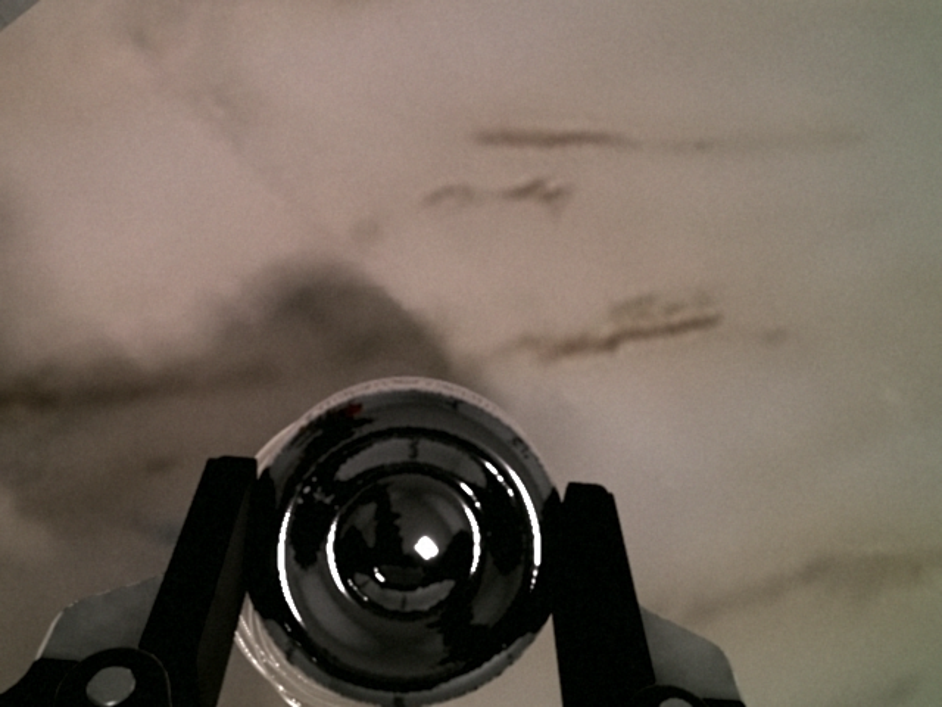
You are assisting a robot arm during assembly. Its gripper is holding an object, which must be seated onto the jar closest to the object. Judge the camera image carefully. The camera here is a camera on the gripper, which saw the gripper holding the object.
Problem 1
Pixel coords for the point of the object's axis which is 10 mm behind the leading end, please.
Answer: (407, 544)
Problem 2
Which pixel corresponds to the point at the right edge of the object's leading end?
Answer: (557, 524)
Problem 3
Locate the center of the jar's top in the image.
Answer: (370, 616)
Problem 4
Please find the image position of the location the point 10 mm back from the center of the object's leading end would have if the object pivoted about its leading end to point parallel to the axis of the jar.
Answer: (407, 544)
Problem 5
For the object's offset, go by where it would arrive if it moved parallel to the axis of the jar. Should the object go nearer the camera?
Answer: No
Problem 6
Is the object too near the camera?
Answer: Yes
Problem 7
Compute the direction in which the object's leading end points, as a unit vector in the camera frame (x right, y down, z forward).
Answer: [-0.09, -0.03, 1.00]
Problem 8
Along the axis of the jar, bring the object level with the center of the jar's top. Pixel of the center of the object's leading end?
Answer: (402, 501)
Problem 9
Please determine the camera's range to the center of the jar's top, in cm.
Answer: 17.9 cm
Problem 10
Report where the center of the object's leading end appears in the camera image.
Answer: (406, 529)
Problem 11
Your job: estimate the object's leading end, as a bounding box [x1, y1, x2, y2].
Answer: [250, 377, 557, 680]
